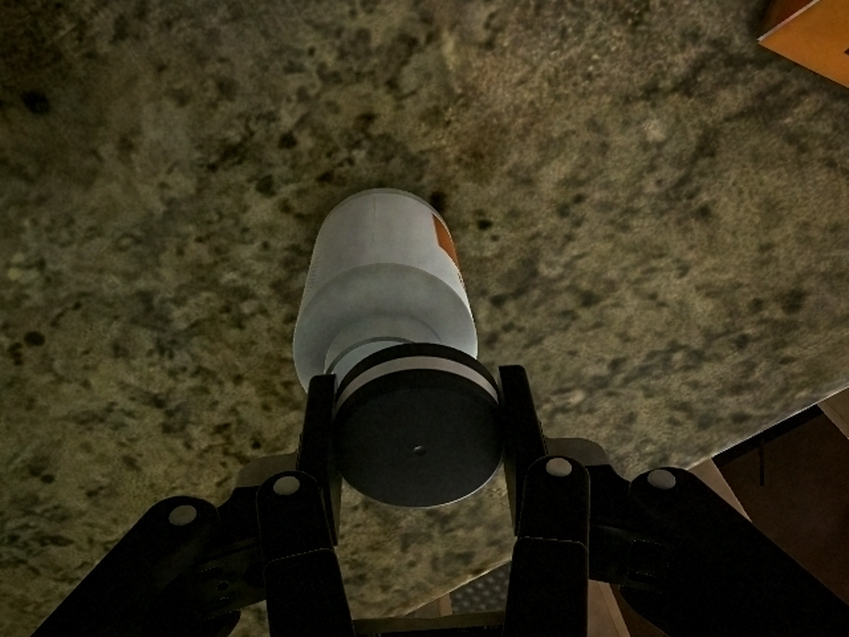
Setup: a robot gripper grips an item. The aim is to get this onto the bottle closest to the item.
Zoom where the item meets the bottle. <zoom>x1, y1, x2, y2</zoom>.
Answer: <zoom>260, 180, 600, 520</zoom>
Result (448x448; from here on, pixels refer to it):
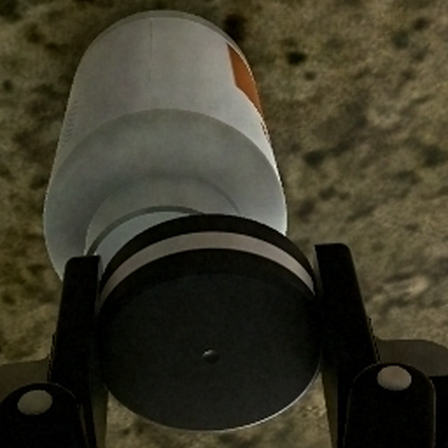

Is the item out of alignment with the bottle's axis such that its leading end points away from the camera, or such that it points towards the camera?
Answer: Towards

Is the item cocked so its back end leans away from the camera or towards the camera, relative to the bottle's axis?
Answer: Away

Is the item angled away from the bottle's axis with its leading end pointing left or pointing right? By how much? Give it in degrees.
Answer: Right, 1°

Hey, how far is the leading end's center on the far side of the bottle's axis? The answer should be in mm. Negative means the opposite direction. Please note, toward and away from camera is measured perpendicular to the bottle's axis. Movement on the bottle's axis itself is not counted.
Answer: 0

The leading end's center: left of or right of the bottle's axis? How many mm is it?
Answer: Right, 7 mm

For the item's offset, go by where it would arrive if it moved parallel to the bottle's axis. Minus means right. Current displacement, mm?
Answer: -7 mm
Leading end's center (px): x=207, y=299
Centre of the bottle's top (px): x=166, y=282
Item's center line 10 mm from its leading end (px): x=210, y=338
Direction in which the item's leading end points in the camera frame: [-0.04, -0.58, 0.82]
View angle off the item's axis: 42°
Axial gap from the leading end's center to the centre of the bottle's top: 7 mm
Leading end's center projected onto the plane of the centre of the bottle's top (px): x=206, y=281
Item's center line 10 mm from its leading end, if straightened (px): x=210, y=329
